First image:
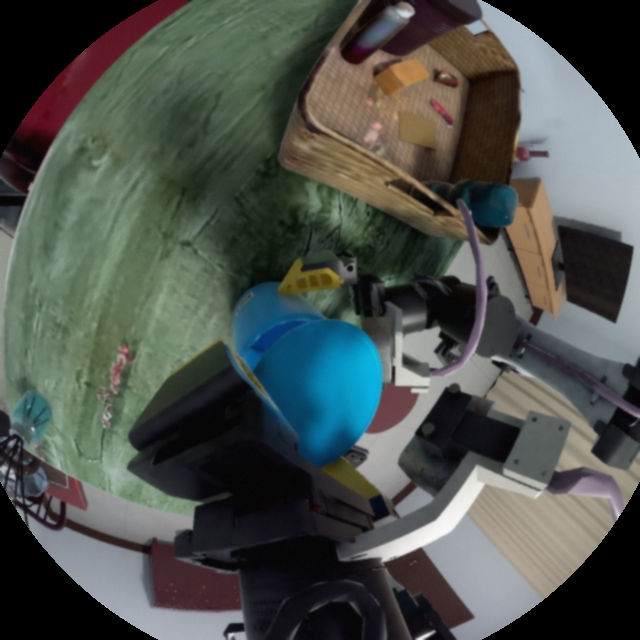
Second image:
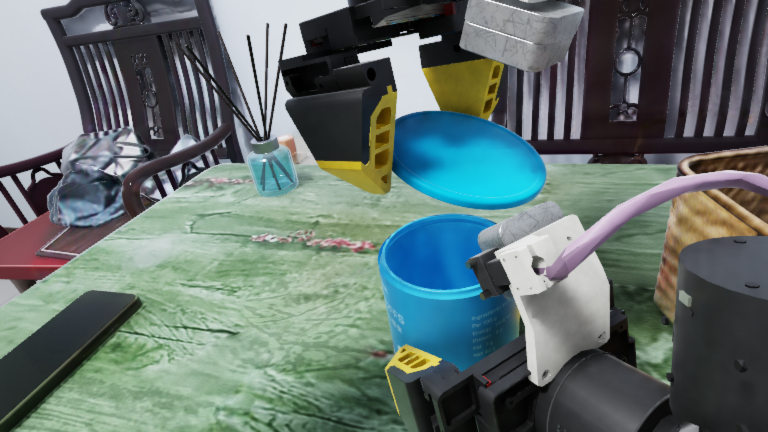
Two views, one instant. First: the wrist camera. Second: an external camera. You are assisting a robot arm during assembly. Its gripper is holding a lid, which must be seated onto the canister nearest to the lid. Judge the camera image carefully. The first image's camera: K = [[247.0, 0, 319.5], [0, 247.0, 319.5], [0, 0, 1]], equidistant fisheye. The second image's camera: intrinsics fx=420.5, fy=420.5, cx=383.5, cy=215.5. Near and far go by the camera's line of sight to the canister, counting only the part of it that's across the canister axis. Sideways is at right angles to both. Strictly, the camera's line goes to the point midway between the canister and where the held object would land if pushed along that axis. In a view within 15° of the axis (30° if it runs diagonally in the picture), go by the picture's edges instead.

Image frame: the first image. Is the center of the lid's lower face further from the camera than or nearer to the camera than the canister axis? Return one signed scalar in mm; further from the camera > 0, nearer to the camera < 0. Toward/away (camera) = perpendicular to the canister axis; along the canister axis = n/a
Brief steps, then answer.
The first image: leading end at [321, 401], canister at [295, 368]
The second image: leading end at [462, 157], canister at [447, 247]
Let g be the gap along the axis, d the offset away from the first image's camera, and s the offset to the right in the first image
s ≈ 5.1 mm
In the first image it looks 25.4 mm out along the axis: 0.59 g + 0.81 d - 0.02 s = 25.4
In the second image it looks 54.3 mm out along the axis: 0.81 g - 0.41 d - 0.41 s = 54.3
Solving: g = 62.5 mm, d = -14.0 mm
Answer: -14.0

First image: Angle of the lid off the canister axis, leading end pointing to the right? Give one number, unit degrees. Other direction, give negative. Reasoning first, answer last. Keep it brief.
Leading end at [321, 401]
10 mm back along its center line: [331, 407]
If it were straight, that would be at [327, 411]
The difference has a component of 5.4 px to the right
At about 1.72 px/mm, that's 5.4 / 1.72 = 3.1 mm
Its tail end leans asin(3.1 / 10) = 18° that way, so its leading end points to the left
Answer: -18
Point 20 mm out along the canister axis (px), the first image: [302, 381]
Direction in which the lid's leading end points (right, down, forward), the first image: [-0.57, -0.12, 0.81]
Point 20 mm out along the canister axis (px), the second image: [445, 222]
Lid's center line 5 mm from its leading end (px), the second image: [464, 150]
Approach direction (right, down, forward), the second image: [0.14, 0.85, 0.50]
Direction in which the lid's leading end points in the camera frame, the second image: [-0.15, 0.75, 0.64]
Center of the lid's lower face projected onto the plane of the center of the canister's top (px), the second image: [466, 240]
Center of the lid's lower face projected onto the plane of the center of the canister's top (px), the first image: [294, 352]
